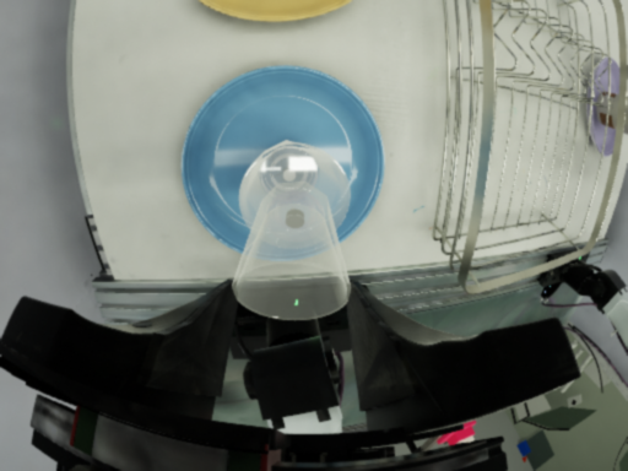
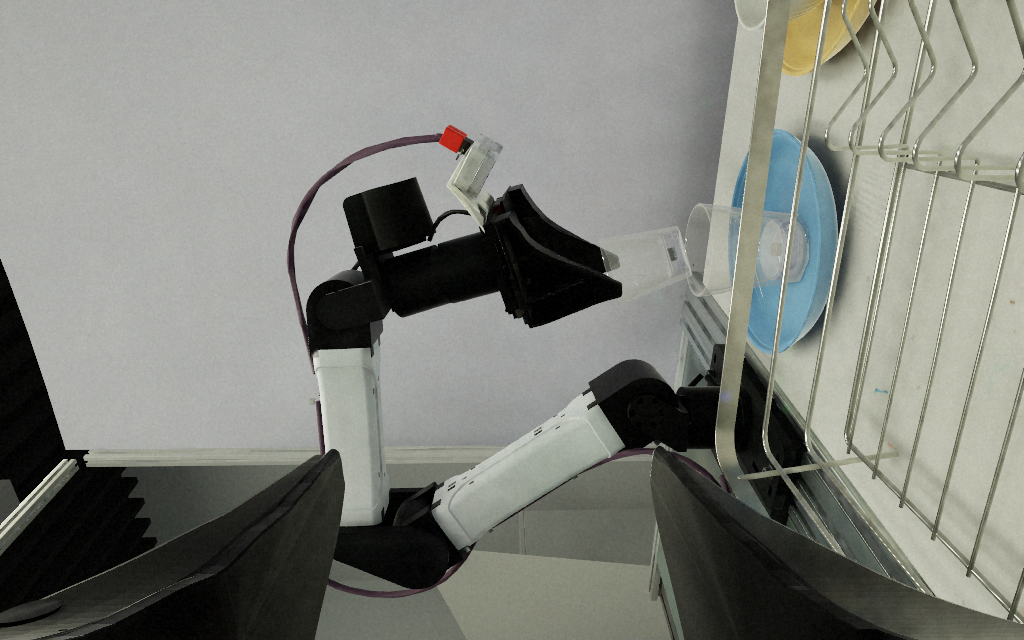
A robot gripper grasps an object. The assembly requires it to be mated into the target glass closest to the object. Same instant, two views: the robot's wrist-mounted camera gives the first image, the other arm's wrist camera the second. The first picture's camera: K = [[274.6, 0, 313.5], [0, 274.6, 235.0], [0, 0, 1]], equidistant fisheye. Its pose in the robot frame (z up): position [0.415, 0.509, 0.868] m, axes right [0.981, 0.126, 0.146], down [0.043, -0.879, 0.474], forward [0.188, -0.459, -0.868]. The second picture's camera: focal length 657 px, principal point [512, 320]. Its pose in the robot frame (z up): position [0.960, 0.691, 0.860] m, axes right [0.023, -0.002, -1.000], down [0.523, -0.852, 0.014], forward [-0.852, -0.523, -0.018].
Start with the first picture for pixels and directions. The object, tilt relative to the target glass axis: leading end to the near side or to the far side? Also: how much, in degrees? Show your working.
Leading end at [295, 206]
50 mm back along its center line: [292, 267]
If it were straight, that would be at [304, 243]
The difference has a component of 23.8 px to the far side
At about 1.55 px/mm, that's 23.8 / 1.55 = 15.4 mm
Its back end leans asin(15.4 / 50) = 18° that way, so its leading end points to the near side
Answer: near side, 18°
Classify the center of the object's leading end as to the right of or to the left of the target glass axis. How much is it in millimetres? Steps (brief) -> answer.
Leading end at [295, 206], target glass at [295, 200]
Gap along the axis ≈ 11.2 mm
Pushed straight in, it lands at [294, 201]
Its miss has a component of 1.4 px left
Scale that way ≈ 1.39 px/mm
Offset = 1.4 / 1.39 = 1.0 mm
Answer: left, 1.0 mm
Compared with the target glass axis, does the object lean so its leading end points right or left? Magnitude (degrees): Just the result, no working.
right, 11°
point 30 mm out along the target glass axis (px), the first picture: [299, 217]
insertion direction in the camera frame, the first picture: [-0.15, -0.47, 0.87]
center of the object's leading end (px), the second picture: [684, 250]
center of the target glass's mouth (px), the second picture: [697, 250]
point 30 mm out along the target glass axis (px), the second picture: [663, 250]
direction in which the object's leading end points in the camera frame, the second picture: [0.93, -0.27, -0.24]
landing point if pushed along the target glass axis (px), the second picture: [697, 250]
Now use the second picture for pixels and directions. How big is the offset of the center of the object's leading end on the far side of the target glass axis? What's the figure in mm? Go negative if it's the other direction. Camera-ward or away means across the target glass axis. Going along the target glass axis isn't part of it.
1.1
